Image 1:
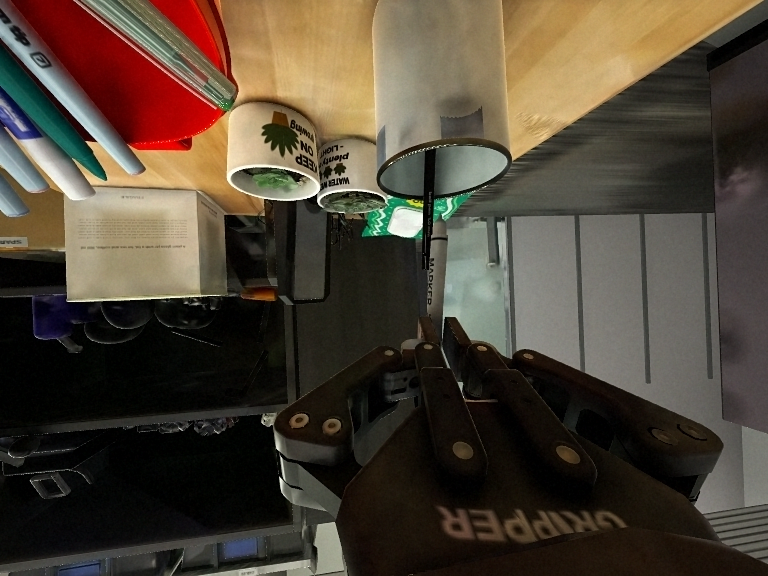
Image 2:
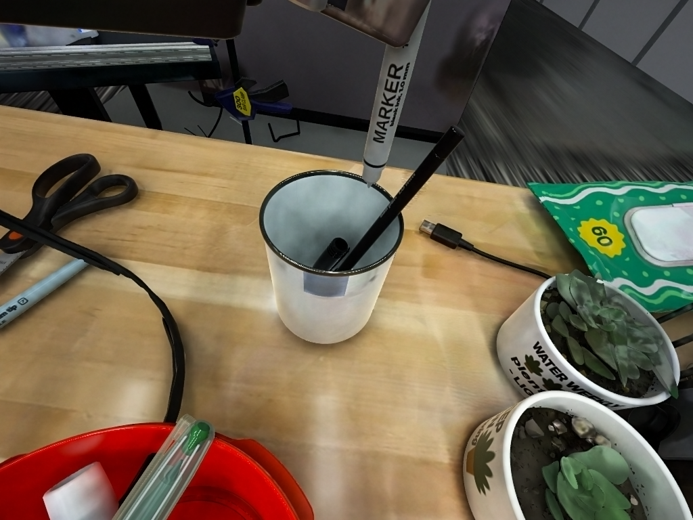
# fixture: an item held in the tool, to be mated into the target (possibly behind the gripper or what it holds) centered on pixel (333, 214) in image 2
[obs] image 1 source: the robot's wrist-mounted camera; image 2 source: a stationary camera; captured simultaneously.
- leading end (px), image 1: [440, 212]
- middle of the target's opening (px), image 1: [440, 179]
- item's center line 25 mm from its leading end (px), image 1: [438, 251]
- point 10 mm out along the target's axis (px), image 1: [441, 196]
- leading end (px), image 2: [368, 187]
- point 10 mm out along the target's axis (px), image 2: [334, 199]
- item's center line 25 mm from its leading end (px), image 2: [378, 144]
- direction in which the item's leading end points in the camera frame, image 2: [-0.11, 0.51, 0.85]
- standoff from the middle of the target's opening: 14.5 mm
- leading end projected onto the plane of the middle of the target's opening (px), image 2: [364, 209]
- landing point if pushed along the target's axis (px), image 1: [439, 189]

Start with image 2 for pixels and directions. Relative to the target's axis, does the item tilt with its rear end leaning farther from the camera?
no

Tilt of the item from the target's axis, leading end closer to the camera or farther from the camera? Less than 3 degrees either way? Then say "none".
farther

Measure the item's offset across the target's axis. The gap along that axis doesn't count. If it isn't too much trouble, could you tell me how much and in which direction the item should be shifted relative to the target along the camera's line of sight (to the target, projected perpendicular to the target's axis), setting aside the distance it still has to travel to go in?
7.3 mm toward the camera

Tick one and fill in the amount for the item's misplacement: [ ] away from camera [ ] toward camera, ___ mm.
Away from camera, 7.3 mm

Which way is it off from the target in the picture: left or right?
Right

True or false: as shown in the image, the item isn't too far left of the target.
True
